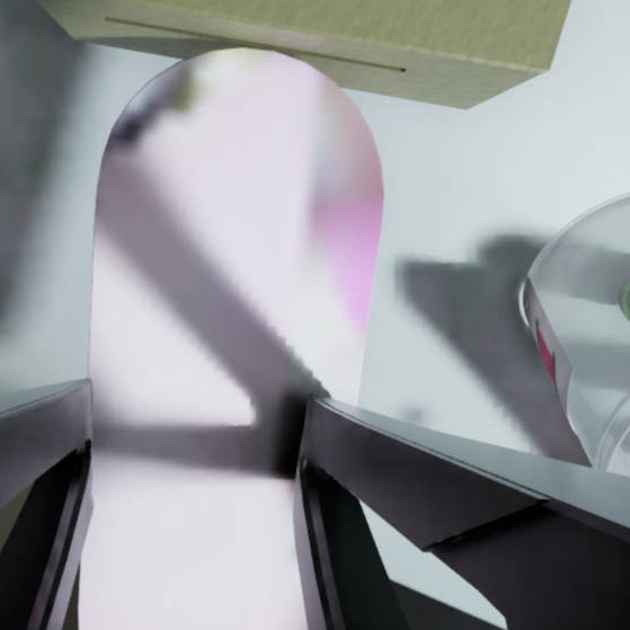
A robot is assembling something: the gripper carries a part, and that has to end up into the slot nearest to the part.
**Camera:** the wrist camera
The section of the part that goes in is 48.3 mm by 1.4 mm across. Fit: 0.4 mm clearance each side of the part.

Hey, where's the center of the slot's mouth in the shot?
(250, 43)

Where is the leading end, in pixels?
(250, 48)

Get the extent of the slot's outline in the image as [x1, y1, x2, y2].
[102, 19, 406, 69]

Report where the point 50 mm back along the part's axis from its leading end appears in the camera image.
(223, 351)

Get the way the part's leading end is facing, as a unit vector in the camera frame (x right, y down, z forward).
[0.07, -0.98, -0.18]

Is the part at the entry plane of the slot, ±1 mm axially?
yes

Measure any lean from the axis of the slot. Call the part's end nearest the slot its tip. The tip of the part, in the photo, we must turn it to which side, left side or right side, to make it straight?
right

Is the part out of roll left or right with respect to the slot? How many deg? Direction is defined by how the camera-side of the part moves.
right, 2°

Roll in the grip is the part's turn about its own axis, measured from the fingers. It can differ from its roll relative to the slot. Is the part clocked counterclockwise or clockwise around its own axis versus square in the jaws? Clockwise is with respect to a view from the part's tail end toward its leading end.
counterclockwise

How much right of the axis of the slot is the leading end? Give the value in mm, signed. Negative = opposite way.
0.1

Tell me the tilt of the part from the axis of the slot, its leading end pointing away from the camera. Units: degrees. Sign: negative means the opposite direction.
1

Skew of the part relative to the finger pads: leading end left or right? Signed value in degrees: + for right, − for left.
0
